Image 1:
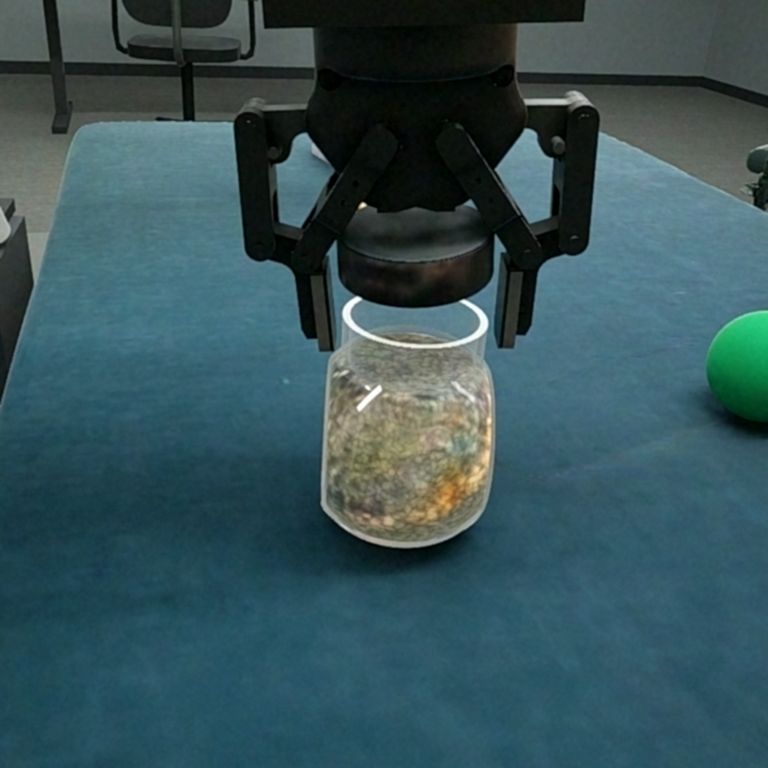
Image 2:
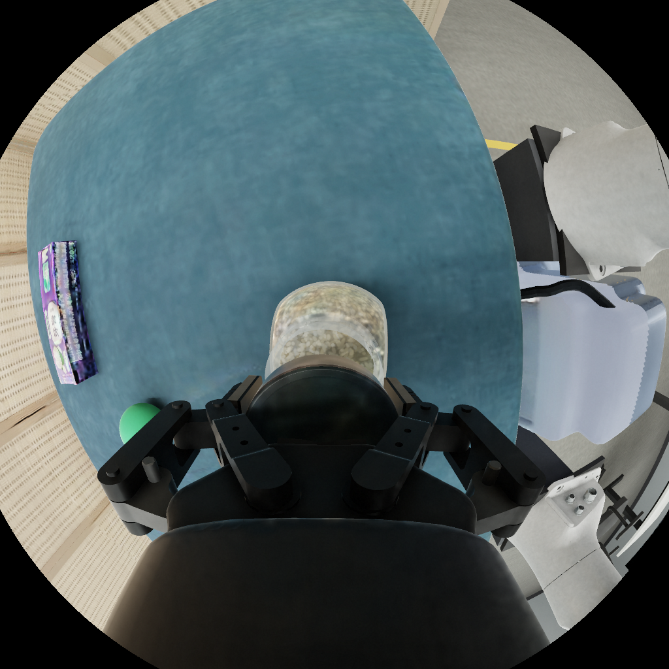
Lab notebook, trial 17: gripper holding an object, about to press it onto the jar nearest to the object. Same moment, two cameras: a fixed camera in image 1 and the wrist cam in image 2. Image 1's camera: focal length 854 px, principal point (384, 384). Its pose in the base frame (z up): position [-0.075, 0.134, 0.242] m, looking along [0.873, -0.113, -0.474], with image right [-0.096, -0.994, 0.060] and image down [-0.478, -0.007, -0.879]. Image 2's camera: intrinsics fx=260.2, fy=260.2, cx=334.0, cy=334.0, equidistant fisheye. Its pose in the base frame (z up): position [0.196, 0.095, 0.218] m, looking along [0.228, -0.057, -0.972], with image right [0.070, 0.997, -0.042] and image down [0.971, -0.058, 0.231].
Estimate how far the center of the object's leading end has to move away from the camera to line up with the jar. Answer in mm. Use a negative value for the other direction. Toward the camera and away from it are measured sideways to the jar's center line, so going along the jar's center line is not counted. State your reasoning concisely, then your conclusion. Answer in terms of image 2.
Image 2: leading end at (321, 422), jar at (323, 382)
Image 1: leading end at (415, 270), jar at (415, 316)
Let g be the gap along the axis, d the offset away from image 2's camera, and s the offset to the right in image 2
s ≈ 2.6 mm
In image 2 it looks 18.5 mm out along the axis: 0.41 g + 0.91 d - 0.02 s = 18.5
In image 1 it looks 19.2 mm out along the axis: 0.92 g + 0.4 d + 0.03 s = 19.2
Solving: g = 14.8 mm, d = 13.7 mm
Answer: -13.7
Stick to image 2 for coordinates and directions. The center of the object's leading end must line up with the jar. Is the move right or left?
Left
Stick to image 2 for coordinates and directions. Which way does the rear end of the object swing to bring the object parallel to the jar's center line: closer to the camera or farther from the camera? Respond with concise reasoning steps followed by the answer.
If it were straight, the object would be seen about 33° from end-on
It's seen about 26° from end-on
Its rear end leans 33 - 26 = 7° closer to the camera, so its leading end points farther from the camera
Answer: Farther
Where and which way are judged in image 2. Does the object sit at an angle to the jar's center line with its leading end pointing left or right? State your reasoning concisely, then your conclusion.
Leading end at (321, 422)
10 mm back along its center line: (322, 432)
If it were straight, that would be at (319, 434)
The difference has a component of 1.7 px right
At about 2.31 px/mm, that's 1.7 / 2.31 = 0.7 mm
Its rear end leans asin(0.7 / 10) = 4° that way, so its leading end points left
Answer: Left
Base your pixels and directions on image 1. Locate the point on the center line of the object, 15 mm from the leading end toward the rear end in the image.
(415, 238)
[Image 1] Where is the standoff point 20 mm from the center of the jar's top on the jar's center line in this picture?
(419, 271)
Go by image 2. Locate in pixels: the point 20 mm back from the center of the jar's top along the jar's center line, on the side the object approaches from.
(319, 401)
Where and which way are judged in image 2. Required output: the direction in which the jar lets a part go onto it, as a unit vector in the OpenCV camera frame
[0.04, -0.23, 0.97]
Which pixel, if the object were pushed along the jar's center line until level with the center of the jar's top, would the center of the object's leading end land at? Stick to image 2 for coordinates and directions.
(324, 406)
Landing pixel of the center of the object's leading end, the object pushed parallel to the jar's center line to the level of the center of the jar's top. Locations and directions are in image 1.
(412, 303)
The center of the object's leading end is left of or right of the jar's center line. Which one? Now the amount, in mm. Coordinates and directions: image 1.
Left, 1.4 mm
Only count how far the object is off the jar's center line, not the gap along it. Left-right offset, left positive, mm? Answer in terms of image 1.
1.4 mm
